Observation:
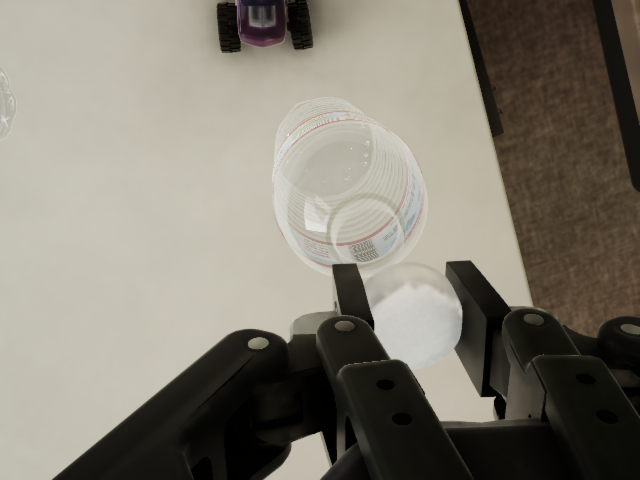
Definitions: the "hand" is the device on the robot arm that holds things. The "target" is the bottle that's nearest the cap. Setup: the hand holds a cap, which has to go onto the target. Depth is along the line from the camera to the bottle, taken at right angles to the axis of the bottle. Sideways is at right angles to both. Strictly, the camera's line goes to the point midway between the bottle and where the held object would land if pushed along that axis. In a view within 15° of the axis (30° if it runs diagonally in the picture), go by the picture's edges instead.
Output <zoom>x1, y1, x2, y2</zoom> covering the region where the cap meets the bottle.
<zoom>280, 170, 520, 410</zoom>
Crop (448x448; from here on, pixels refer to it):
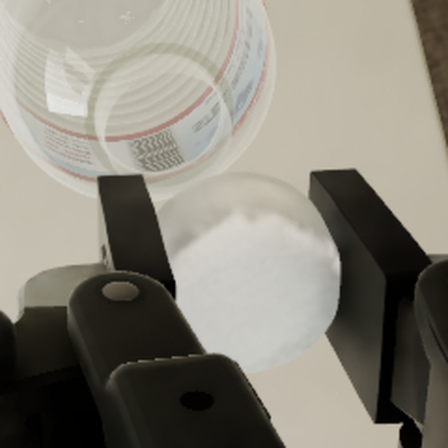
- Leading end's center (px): x=233, y=256
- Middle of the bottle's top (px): x=168, y=135
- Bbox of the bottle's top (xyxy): [104, 72, 232, 194]
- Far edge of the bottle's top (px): x=194, y=188
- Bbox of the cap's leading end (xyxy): [138, 170, 326, 336]
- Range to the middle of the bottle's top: 19.1 cm
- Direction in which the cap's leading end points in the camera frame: [-0.06, -0.39, 0.92]
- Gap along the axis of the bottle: 32 mm
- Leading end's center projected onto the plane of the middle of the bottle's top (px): x=195, y=179

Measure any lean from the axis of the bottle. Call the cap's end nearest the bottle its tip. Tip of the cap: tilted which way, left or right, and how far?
3° to the right

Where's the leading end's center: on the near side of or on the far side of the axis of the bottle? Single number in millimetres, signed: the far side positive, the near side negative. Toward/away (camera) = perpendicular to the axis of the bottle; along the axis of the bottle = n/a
10

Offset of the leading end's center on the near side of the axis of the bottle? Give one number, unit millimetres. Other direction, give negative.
-10

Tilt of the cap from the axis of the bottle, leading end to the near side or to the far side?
Near side

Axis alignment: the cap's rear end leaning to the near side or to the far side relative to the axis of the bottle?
Far side
